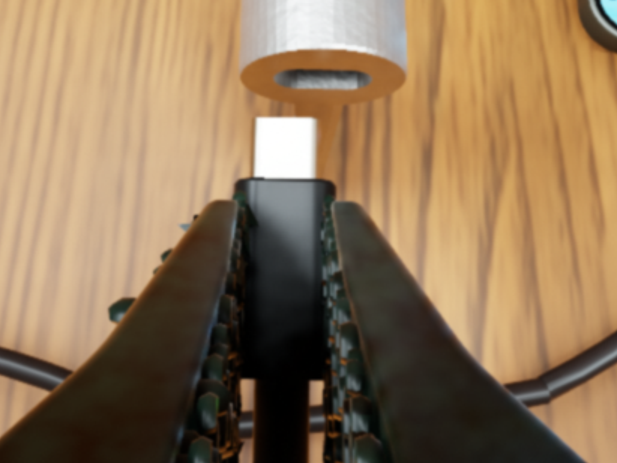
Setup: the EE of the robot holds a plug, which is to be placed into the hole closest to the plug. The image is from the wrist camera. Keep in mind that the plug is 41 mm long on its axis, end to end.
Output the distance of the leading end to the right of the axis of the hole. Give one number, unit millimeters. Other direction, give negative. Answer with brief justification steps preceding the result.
Leading end at (286, 119), hole at (322, 79)
Gap along the axis ≈ 7.8 mm
Pushed straight in, it lands at (287, 58)
Its miss has a component of 35.7 px to the left
Scale that way ≈ 7.9 px/mm
Offset = 35.7 / 7.9 = 4.5 mm
=> -4.5
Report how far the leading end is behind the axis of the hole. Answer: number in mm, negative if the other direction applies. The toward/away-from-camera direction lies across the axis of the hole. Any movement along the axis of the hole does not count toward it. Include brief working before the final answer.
Leading end at (286, 119), hole at (322, 79)
Gap along the axis ≈ 7.8 mm
Pushed straight in, it lands at (287, 58)
Its miss has a component of 20.4 px toward the viewer
Scale that way ≈ 2.8 px/mm
Offset = 20.4 / 2.8 = 7.3 mm
=> -7.3
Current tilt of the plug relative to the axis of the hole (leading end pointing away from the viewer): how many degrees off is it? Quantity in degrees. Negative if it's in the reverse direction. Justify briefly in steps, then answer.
If it were straight, the plug would be seen about 72° from end-on
It's seen about 77° from end-on
Its tail end leans 77 - 72 = 5° away from the viewer, so its leading end points toward the viewer
=> -5
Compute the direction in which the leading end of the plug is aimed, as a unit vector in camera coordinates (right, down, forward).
[0.02, -0.95, 0.32]
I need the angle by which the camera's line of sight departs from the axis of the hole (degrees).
70
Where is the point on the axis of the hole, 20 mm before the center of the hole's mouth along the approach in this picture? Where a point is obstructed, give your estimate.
(322, 234)
